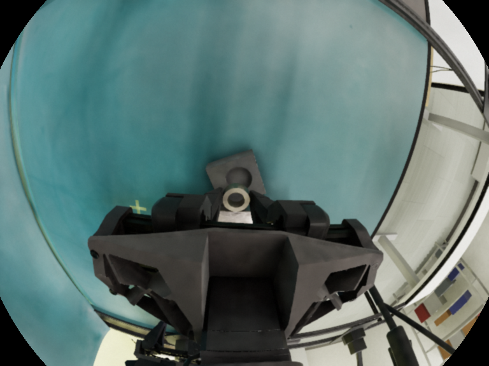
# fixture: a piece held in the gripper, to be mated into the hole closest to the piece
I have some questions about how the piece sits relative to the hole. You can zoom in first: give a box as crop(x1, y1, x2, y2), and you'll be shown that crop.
crop(180, 130, 280, 230)
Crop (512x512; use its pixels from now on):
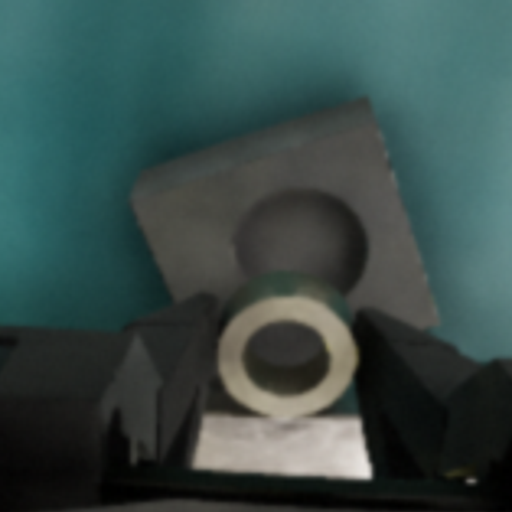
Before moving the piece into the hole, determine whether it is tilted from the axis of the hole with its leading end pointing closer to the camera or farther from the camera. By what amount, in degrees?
1° farther
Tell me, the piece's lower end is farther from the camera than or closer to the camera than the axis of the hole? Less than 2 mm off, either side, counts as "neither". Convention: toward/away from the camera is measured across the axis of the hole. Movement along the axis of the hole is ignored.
Farther
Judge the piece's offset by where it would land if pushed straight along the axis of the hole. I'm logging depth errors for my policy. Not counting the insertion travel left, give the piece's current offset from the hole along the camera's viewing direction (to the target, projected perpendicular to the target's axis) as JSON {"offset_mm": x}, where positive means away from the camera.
{"offset_mm": 5.8}
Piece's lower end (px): (286, 331)
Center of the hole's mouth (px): (299, 252)
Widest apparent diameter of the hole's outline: 137 px
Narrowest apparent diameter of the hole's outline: 124 px
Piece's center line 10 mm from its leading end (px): (286, 358)
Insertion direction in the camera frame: [-0.04, -0.43, 0.90]
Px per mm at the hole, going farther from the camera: 4.5
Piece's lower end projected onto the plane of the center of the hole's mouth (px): (286, 278)
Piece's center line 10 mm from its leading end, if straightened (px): (286, 358)
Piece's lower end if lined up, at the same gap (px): (301, 302)
